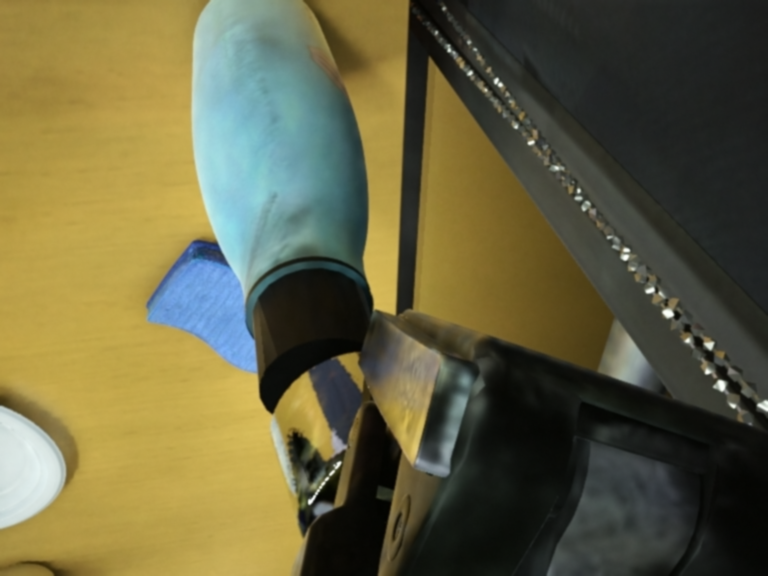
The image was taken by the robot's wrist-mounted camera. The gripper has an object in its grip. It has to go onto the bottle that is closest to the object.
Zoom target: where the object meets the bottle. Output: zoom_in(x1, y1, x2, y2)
zoom_in(230, 240, 550, 560)
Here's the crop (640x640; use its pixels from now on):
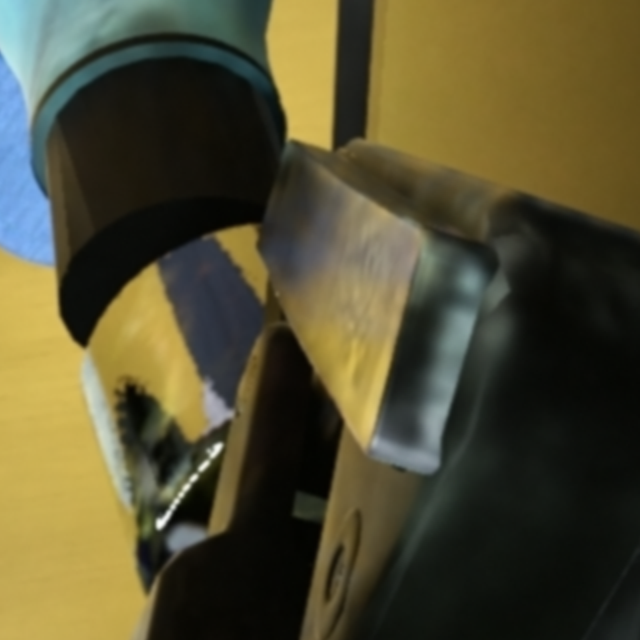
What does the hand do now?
Swing the object's back end 9.1° left and 8.2° farther from the camera, pivoting on its leading end. Move the object 4 mm left. Then guide it straight on.
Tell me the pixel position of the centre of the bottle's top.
(188, 291)
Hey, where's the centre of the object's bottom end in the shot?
(236, 355)
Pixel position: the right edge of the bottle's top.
(315, 263)
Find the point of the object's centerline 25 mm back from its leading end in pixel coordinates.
(306, 501)
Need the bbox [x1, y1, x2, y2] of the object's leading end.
[80, 221, 382, 476]
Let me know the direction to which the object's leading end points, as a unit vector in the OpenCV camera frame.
[-0.35, -0.47, 0.81]
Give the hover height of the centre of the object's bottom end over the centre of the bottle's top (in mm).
12 mm
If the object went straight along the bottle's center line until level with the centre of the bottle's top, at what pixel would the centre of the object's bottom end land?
(220, 281)
